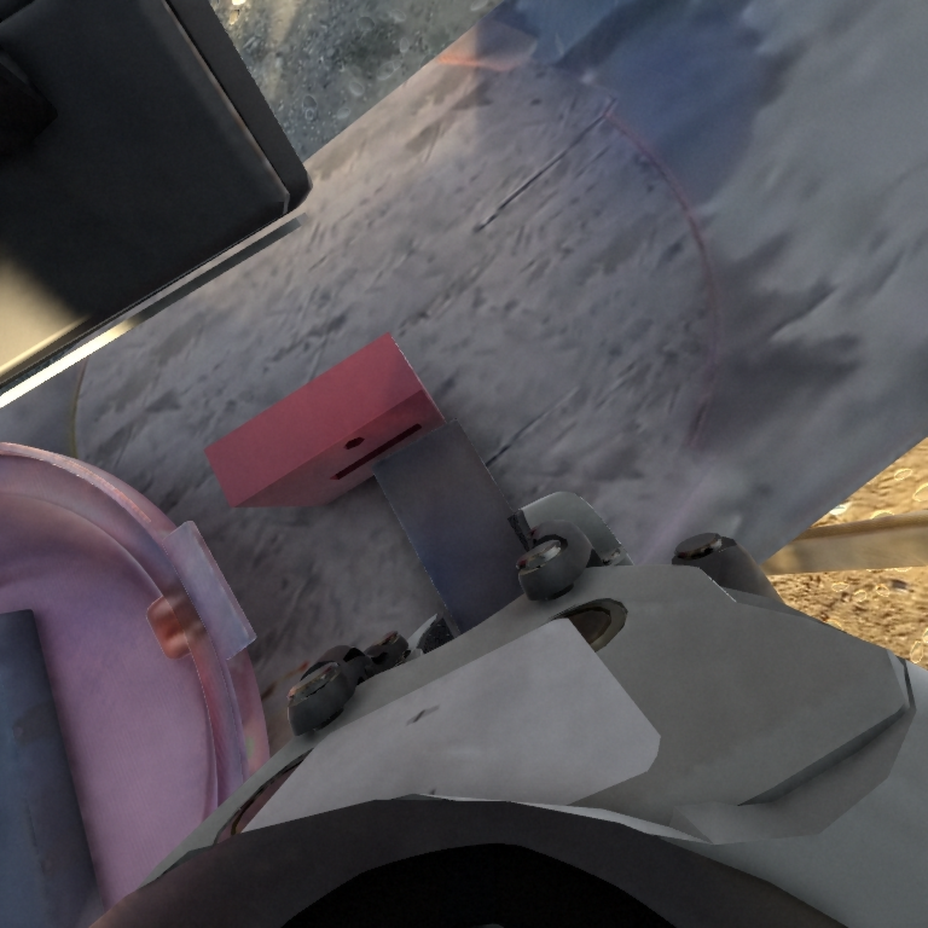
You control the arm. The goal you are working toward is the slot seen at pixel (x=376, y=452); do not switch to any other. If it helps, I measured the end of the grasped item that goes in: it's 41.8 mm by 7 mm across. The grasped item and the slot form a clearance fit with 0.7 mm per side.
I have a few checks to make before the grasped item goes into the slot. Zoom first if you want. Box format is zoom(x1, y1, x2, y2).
zoom(240, 310, 590, 660)
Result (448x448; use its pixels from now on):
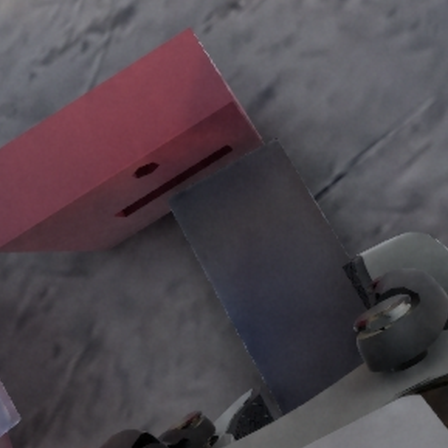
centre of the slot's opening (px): (174, 182)
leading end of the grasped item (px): (222, 168)
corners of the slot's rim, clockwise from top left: (112, 216), (227, 143), (234, 149), (125, 217)
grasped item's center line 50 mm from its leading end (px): (297, 302)
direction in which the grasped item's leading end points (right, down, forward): [-0.50, -0.85, 0.14]
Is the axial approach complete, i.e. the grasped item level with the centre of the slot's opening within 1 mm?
no
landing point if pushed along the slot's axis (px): (217, 160)
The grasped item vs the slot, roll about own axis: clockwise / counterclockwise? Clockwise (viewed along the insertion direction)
clockwise
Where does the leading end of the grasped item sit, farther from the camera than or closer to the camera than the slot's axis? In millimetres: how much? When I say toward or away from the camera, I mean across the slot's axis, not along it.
farther, 1.5 mm
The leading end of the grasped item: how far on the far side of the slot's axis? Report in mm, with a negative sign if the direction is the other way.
+1.5
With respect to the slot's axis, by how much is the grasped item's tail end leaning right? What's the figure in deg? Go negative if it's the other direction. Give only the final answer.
-1.0
